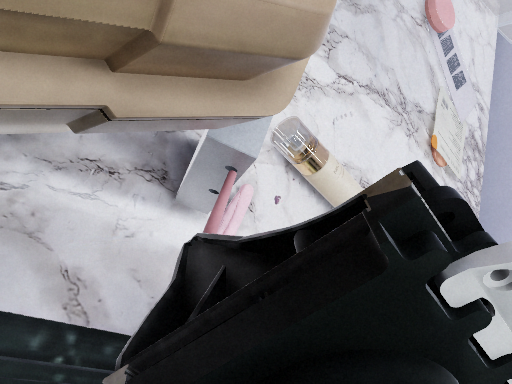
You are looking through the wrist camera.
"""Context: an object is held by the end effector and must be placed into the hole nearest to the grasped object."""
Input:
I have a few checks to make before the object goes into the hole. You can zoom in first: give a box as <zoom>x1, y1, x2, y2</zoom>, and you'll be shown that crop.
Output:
<zoom>180, 130, 280, 230</zoom>
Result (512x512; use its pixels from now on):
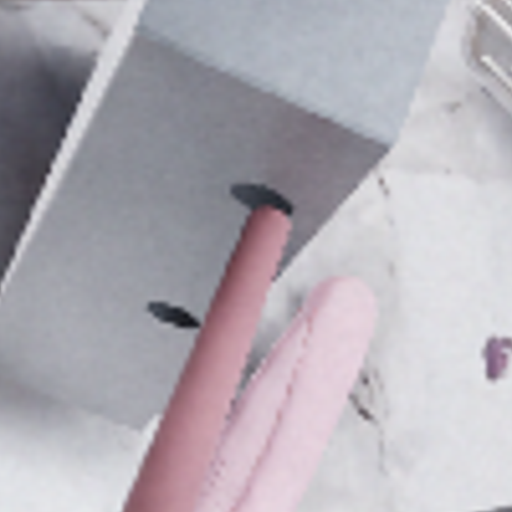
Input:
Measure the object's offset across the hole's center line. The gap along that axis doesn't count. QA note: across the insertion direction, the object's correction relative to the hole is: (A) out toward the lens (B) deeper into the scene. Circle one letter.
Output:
B
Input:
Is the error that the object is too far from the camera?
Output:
No
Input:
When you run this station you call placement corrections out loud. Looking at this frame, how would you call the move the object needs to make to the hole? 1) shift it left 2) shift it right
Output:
1
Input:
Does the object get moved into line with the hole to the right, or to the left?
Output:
left
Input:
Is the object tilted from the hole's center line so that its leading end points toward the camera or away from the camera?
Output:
away
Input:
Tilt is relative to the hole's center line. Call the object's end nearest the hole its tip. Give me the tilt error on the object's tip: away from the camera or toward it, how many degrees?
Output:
Away from the camera, 25°
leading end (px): (270, 219)
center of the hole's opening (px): (262, 200)
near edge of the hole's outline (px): (266, 187)
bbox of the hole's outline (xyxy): [230, 182, 293, 217]
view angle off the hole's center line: 68°
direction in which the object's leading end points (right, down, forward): [0.21, -0.67, 0.72]
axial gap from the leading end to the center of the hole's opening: 3 mm
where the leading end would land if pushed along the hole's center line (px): (279, 195)
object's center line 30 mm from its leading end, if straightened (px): (170, 476)
